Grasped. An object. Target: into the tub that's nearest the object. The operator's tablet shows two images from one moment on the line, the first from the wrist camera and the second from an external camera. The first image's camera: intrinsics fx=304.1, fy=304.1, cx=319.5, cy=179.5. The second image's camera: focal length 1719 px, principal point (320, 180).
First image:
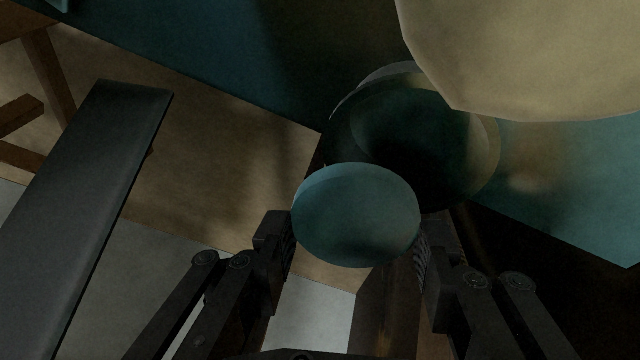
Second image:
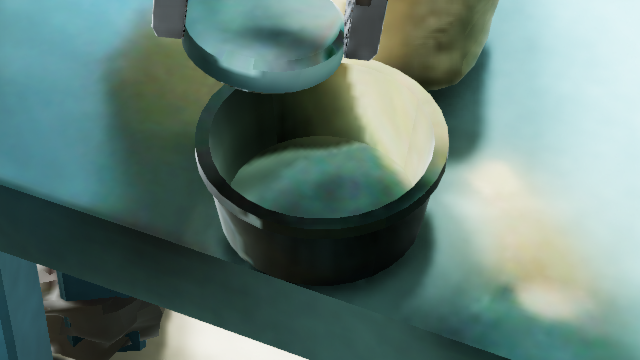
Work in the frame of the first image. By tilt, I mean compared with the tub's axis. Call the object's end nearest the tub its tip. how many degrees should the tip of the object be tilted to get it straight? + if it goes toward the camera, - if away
+5°
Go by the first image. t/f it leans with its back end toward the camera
true
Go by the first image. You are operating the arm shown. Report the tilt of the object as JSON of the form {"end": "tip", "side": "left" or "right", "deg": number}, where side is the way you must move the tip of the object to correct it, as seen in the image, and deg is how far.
{"end": "tip", "side": "right", "deg": 7}
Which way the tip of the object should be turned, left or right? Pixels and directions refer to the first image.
It should be turned to the right.
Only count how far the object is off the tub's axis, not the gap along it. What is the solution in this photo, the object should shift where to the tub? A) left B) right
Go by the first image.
B
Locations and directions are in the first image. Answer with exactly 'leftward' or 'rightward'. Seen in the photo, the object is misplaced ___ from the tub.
leftward
